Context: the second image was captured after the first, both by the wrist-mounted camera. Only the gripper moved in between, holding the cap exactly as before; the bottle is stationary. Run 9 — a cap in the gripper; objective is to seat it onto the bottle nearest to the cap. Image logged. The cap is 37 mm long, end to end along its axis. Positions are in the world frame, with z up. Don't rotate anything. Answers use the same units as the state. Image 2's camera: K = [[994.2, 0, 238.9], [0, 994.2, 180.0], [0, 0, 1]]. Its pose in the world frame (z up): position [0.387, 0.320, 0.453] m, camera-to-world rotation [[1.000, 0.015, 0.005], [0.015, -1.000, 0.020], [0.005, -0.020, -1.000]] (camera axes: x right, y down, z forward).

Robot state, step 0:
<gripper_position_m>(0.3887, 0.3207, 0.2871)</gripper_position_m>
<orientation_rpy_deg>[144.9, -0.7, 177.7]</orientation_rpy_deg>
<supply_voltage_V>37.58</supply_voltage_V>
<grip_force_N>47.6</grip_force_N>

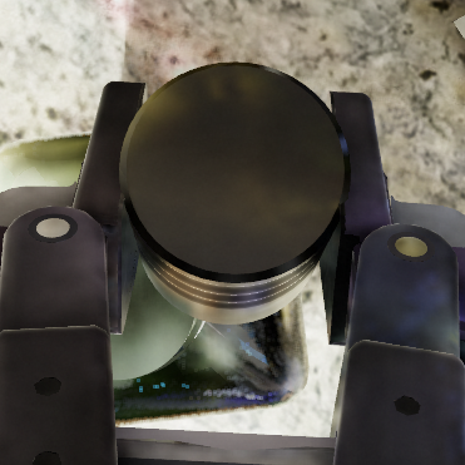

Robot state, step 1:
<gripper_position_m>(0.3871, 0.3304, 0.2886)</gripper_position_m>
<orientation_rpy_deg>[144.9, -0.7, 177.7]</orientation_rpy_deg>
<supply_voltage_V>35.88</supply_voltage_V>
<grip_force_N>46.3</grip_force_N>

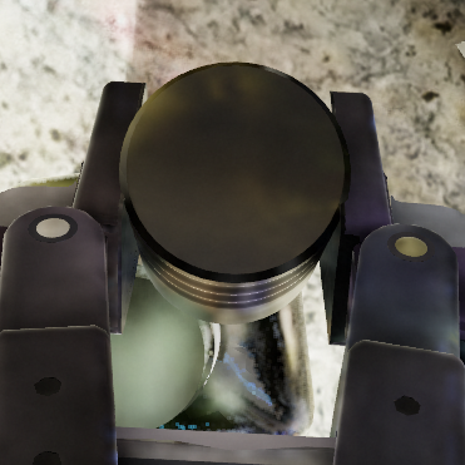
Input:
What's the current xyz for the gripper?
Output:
(0.3871, 0.3304, 0.2886)
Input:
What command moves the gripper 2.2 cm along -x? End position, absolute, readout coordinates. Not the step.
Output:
(0.3651, 0.3304, 0.2886)
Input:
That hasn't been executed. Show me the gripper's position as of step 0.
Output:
(0.3887, 0.3207, 0.2871)
